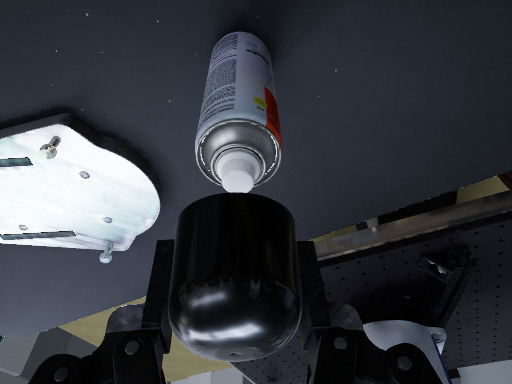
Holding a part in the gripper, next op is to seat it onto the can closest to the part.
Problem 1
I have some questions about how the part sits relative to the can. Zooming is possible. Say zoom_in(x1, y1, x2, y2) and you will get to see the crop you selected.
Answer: zoom_in(60, 104, 340, 384)
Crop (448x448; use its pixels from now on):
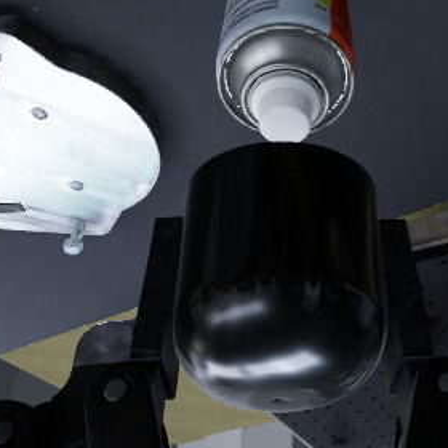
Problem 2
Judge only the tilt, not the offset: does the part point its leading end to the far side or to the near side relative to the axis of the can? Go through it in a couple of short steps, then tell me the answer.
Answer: Leading end at (281, 201)
50 mm back along its center line: (280, 389)
If it were straight, that would be at (277, 377)
The difference has a component of 13.5 px to the far side
At about 2.05 px/mm, that's 13.5 / 2.05 = 6.6 mm
Its tail end leans asin(6.6 / 50) = 8° that way, so its leading end points to the near side
=> near side
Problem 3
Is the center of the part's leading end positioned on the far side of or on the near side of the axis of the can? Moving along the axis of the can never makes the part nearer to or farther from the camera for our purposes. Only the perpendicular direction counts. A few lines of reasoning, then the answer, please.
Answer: Leading end at (281, 201), can at (285, 127)
Gap along the axis ≈ 37.8 mm
Pushed straight on, it lands at (284, 114)
Its miss has a component of 12.8 px to the near side
Scale that way ≈ 2.29 px/mm
Offset = 12.8 / 2.29 = 5.6 mm
=> near side
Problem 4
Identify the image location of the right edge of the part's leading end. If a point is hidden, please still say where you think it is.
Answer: (375, 201)
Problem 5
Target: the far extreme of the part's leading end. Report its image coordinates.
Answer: (280, 248)
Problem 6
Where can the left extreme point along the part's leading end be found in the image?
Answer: (186, 200)
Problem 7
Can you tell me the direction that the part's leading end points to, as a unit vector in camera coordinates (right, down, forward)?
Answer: [-0.03, -0.77, 0.64]
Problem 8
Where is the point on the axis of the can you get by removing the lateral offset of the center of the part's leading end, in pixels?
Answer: (283, 214)
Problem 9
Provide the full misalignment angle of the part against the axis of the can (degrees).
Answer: 8
